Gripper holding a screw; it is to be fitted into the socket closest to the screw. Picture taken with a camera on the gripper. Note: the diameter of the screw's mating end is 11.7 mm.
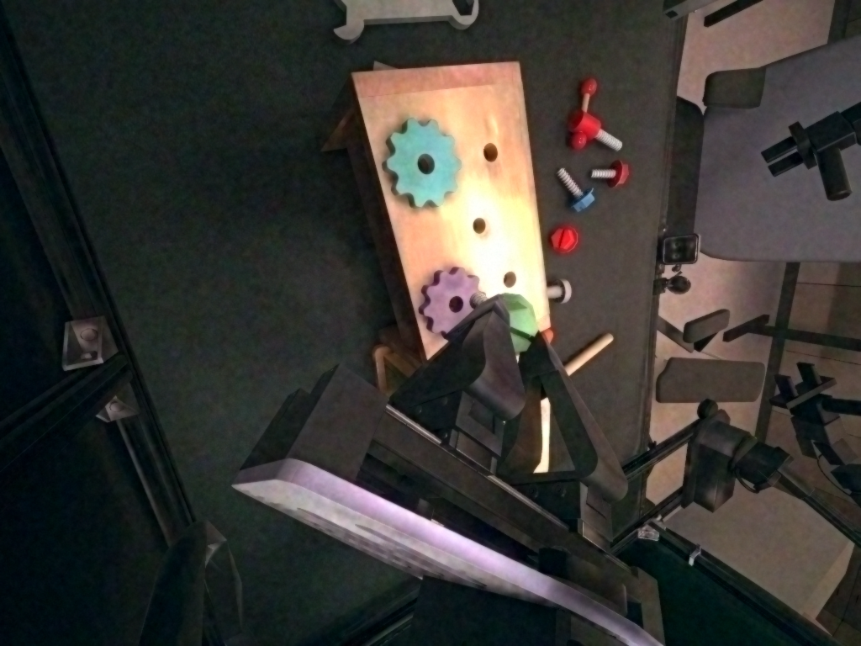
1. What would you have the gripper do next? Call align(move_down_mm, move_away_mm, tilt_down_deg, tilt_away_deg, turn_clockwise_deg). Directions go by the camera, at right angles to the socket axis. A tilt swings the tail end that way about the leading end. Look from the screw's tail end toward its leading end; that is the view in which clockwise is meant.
align(6.7, -1.0, -12, 13, 0)
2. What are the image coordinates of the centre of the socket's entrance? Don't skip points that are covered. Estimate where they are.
(456, 304)
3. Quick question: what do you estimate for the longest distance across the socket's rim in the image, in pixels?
17
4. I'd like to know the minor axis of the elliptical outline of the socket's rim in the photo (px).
14
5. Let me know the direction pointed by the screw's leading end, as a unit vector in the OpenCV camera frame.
[-0.20, -0.34, 0.92]
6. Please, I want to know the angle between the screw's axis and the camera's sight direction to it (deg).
25
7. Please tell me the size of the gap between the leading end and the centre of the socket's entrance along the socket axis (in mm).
21
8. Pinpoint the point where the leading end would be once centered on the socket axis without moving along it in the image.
(473, 309)
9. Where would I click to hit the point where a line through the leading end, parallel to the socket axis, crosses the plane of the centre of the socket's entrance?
(459, 295)
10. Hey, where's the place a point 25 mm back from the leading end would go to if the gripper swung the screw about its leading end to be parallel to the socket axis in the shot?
(500, 305)
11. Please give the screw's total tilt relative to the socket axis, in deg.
17
